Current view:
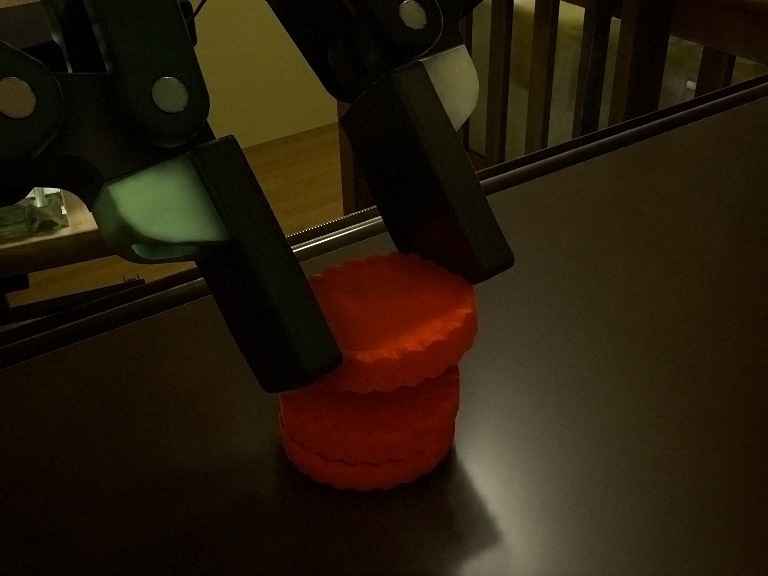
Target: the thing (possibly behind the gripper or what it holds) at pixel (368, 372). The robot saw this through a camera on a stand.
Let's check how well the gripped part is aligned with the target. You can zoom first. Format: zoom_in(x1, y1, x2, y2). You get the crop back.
zoom_in(230, 90, 630, 490)
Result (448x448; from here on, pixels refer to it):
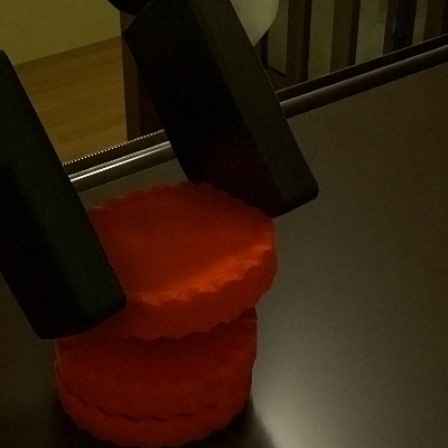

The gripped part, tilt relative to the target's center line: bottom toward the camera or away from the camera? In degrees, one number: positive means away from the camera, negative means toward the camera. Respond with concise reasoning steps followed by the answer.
If it were straight, the gripped part would be seen about 54° from end-on
It's seen about 55° from end-on
Its upper end leans 55 - 54 = 1° away from the camera, so its bottom points toward the camera
So: -1

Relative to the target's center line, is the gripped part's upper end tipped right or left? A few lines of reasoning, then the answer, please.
Bottom at (171, 273)
10 mm back along its center line: (161, 216)
If it were straight, that would be at (168, 216)
The difference has a component of 7.4 px left
At about 6.93 px/mm, that's 7.4 / 6.93 = 1.1 mm
Its upper end leans asin(1.1 / 10) = 6° that way, so its bottom points right
So: left

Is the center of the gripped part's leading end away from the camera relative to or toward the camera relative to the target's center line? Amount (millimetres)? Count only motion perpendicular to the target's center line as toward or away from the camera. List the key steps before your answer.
Bottom at (171, 273), target at (155, 316)
Gap along the axis ≈ 9.5 mm
Pushed straight on, it lands at (173, 322)
Its miss has a component of 7.1 px toward the camera
Scale that way ≈ 4.01 px/mm
Offset = 7.1 / 4.01 = 1.8 mm
So: toward, 1.8 mm

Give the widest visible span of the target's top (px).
205 px

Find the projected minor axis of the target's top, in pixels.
128 px

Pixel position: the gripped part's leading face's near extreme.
(174, 340)

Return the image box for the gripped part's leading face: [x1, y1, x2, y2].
[66, 215, 277, 341]

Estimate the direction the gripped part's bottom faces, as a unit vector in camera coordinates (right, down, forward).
[0.14, 0.84, 0.52]

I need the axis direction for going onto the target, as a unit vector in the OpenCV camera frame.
[0.03, 0.84, 0.54]
